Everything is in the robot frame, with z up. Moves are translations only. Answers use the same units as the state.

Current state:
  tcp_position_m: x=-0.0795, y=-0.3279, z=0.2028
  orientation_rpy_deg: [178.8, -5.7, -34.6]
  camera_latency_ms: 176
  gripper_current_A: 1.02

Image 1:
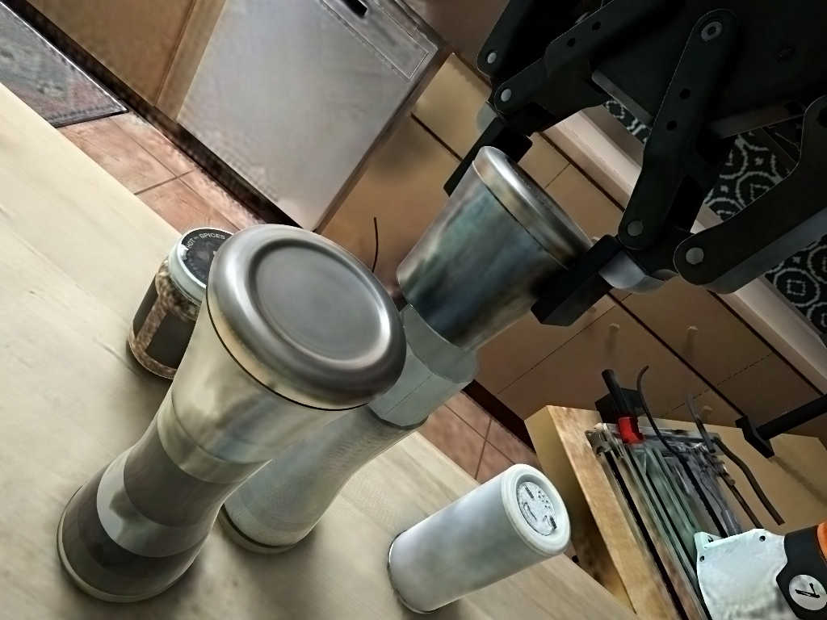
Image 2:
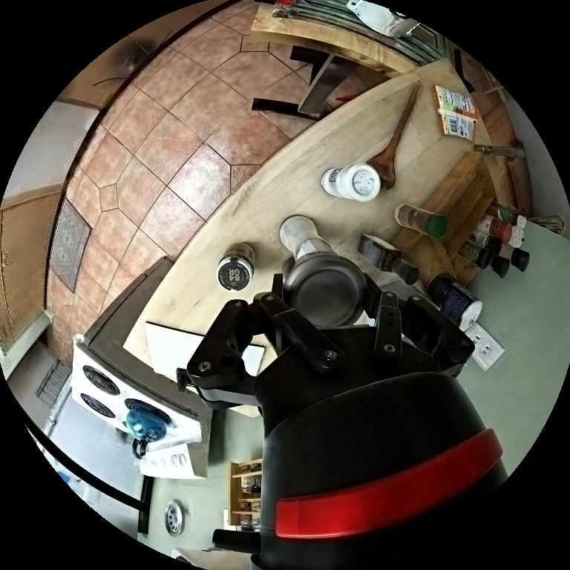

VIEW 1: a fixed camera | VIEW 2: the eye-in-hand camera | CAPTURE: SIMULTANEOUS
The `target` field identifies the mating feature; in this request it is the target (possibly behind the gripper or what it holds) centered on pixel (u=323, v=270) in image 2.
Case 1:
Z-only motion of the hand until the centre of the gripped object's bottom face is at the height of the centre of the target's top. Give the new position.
x=-0.0795, y=-0.3279, z=0.1946

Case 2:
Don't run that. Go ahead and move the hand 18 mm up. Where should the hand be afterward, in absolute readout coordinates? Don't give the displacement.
x=-0.0795, y=-0.3279, z=0.2208
